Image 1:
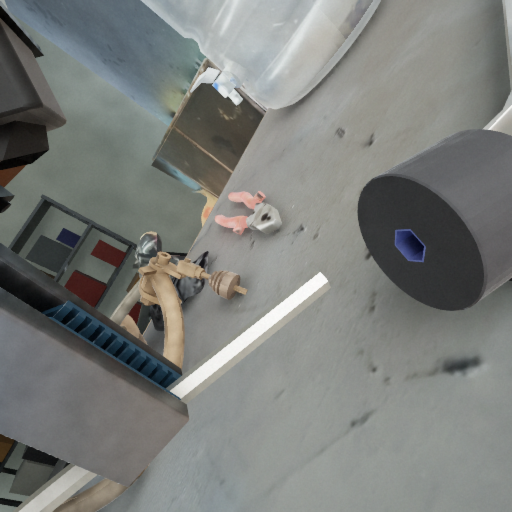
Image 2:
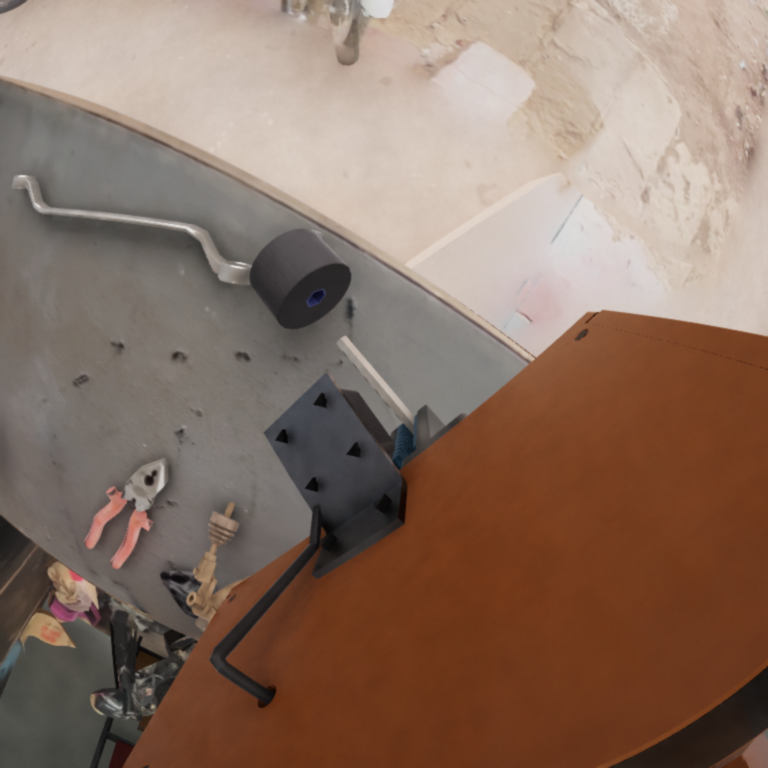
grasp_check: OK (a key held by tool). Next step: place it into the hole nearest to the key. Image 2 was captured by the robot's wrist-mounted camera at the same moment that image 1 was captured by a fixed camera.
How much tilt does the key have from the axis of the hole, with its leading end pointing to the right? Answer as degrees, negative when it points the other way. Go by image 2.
-1

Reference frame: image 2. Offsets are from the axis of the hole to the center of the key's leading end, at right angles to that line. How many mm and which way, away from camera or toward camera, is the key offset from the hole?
3.5 mm toward the camera.

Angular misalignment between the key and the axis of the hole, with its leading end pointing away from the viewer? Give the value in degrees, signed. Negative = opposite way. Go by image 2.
-9

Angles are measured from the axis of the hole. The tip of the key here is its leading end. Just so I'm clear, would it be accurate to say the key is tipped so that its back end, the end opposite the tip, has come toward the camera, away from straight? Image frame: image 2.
No

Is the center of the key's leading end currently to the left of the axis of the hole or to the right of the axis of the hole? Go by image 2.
Left
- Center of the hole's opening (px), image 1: (409, 245)
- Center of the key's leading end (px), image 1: (323, 278)
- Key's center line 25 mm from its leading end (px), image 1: (260, 329)
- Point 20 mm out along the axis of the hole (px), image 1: (360, 276)
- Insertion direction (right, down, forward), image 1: [0.85, -0.49, 0.20]
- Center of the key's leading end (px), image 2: (340, 339)
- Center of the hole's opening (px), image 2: (316, 297)
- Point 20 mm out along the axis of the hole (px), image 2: (337, 322)
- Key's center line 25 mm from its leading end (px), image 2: (372, 376)
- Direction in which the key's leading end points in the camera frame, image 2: [-0.65, -0.76, 0.06]
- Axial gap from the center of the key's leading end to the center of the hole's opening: 30.4 mm
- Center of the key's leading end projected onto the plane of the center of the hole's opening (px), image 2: (308, 300)
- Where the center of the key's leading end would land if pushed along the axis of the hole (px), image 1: (397, 232)

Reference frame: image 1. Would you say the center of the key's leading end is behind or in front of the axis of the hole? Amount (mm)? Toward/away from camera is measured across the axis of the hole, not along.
0.6 mm behind
